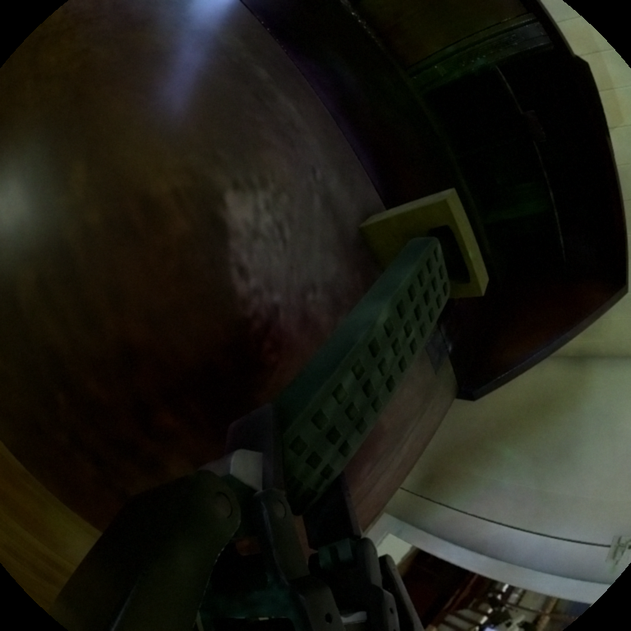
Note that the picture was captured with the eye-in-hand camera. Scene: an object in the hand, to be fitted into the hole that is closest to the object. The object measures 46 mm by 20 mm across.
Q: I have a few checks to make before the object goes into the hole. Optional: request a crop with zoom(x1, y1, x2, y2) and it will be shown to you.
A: zoom(160, 90, 530, 460)
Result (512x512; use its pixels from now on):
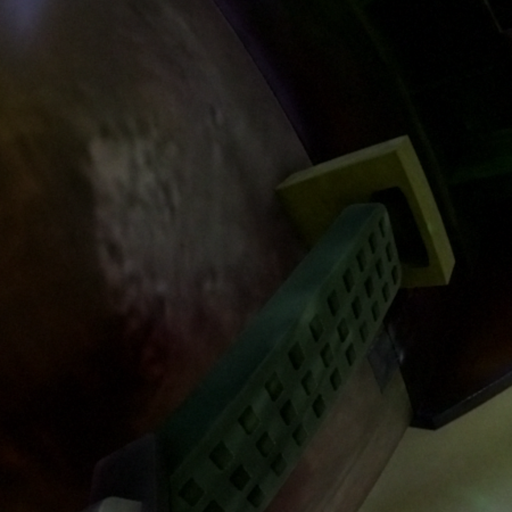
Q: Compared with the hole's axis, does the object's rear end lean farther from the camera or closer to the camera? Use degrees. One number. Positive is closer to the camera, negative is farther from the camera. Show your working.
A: Leading end at (378, 240)
50 mm back along its center line: (336, 306)
If it were straight, that would be at (337, 307)
The difference has a component of 0.4 px farther from the camera
At about 1.6 px/mm, that's 0.4 / 1.6 = 0.2 mm
Its rear end leans asin(0.2 / 50) = 0° that way
So: 0
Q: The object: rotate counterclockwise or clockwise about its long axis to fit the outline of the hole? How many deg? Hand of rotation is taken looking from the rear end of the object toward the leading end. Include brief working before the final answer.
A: Across its leading end, its midline runs from (362, 240) to (395, 240)
Matched to the hole, that would run from (363, 242) to (394, 237)
So it's rolled about 9° clockwise
So: 9° counterclockwise
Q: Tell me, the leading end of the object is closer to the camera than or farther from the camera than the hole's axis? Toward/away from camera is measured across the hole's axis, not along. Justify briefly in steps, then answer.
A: Leading end at (378, 240), hole at (399, 230)
Gap along the axis ≈ 13.5 mm
Pushed straight in, it lands at (387, 226)
Its miss has a component of 2.7 px farther from the camera
Scale that way ≈ 1.56 px/mm
Offset = 2.7 / 1.56 = 1.7 mm
So: Farther
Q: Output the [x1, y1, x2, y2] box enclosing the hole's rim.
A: [364, 185, 432, 270]
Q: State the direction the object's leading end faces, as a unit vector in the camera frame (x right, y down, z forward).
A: [0.61, -0.65, 0.46]
